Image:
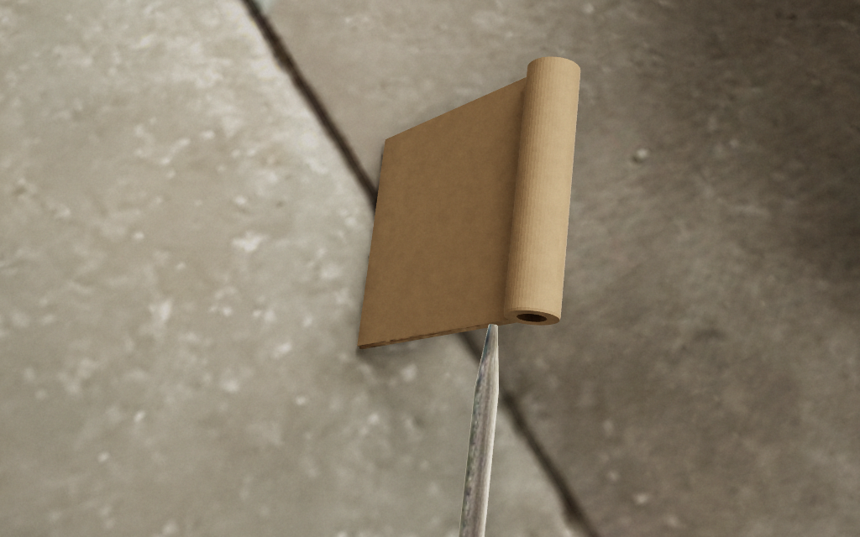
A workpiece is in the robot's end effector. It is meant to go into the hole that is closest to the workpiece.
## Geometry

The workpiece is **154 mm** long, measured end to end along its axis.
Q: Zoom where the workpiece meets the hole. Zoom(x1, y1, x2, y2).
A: zoom(440, 260, 620, 440)
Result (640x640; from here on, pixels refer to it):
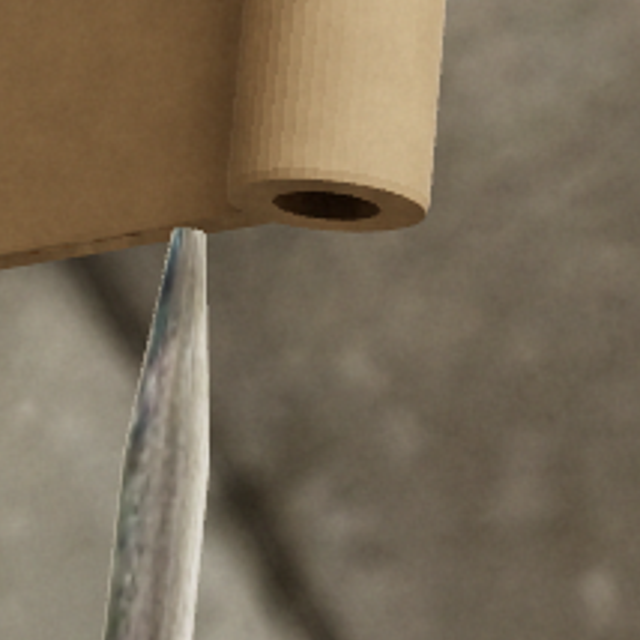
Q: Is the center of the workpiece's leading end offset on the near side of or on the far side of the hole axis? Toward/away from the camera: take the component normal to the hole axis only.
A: far side
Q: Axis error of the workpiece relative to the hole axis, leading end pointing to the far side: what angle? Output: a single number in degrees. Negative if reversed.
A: 1
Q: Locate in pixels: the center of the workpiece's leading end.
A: (189, 232)
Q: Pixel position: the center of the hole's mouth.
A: (326, 206)
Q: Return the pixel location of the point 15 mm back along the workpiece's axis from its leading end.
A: (164, 476)
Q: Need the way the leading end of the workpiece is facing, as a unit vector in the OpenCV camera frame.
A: [0.12, -0.95, 0.30]
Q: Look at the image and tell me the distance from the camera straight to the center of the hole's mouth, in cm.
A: 22.6 cm
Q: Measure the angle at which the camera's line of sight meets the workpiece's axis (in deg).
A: 75°
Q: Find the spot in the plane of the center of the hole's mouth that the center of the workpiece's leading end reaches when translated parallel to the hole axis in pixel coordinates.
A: (190, 218)
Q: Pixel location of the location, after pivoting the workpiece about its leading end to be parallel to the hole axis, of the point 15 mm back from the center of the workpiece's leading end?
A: (164, 477)
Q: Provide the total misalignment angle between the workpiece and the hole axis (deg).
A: 1°
